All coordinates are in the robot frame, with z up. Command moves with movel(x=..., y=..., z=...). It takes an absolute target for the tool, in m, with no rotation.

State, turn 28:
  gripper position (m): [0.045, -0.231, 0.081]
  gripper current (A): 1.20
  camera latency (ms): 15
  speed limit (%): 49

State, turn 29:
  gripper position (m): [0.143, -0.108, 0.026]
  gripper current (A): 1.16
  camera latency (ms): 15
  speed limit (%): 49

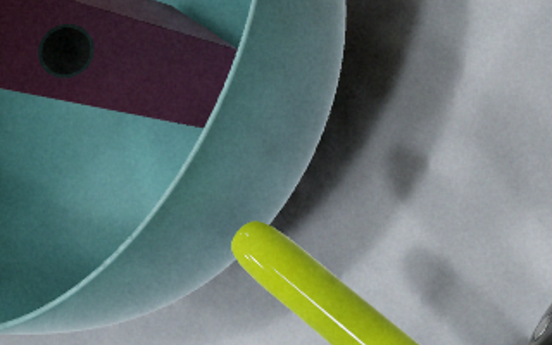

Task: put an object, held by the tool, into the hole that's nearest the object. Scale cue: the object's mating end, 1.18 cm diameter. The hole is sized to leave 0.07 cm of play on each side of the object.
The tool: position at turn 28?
[0.045, -0.231, 0.081]
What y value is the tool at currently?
-0.108 m
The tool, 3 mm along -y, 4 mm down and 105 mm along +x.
movel(x=0.248, y=-0.111, z=0.022)
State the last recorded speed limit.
49%
